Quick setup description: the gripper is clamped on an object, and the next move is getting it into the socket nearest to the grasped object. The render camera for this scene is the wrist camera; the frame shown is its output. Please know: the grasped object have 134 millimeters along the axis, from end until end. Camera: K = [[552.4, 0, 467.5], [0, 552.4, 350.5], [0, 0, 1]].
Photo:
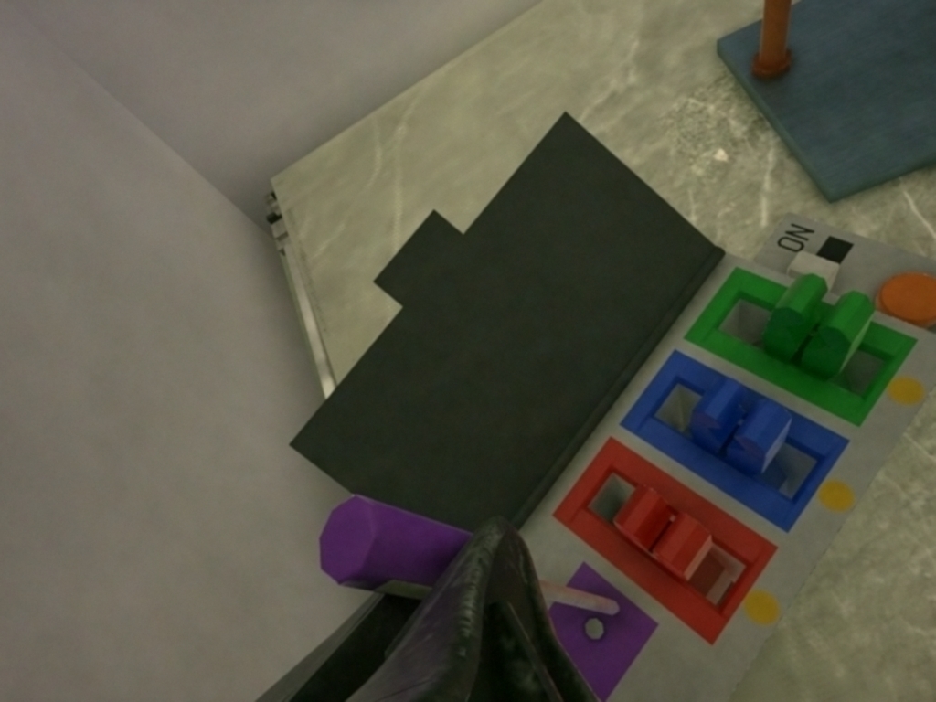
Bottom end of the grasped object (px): (616, 608)
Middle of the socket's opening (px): (593, 628)
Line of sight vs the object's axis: 24.3 degrees
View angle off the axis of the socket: 10.0 degrees
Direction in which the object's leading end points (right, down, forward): [0.60, 0.43, 0.68]
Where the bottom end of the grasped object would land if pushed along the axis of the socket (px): (617, 608)
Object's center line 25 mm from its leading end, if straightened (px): (605, 605)
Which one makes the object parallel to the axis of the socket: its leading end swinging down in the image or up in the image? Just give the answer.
Up
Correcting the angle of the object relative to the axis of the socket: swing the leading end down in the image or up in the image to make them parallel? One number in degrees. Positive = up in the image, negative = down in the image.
4.1
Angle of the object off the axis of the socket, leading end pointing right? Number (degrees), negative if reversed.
15.7
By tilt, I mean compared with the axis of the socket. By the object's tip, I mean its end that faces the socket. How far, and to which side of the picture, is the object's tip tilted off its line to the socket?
15.7° to the right
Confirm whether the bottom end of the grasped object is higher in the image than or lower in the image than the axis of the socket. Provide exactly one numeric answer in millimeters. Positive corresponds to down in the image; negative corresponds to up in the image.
-6.7
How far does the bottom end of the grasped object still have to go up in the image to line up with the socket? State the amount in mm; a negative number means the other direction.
-6.7
